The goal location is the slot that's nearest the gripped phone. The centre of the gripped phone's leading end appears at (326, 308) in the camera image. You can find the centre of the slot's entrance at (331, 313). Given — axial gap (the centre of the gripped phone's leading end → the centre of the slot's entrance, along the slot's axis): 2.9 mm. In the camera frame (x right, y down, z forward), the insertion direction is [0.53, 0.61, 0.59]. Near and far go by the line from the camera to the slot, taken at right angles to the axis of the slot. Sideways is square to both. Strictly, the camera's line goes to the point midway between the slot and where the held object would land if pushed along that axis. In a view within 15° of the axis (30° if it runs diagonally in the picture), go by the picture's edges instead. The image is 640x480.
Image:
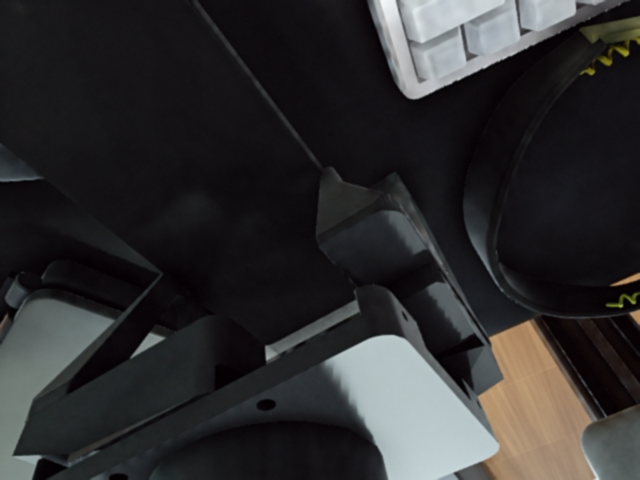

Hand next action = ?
It's lined up and straight, so slide it straight in.
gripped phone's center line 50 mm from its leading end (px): (260, 242)
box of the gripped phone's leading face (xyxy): [266, 267, 392, 348]
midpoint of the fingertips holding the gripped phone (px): (255, 228)
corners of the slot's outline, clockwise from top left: (260, 339), (404, 261), (413, 283), (261, 363)
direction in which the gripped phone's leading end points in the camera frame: [0.53, 0.62, 0.58]
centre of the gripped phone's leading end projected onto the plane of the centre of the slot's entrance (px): (329, 312)
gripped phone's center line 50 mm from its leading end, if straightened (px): (261, 242)
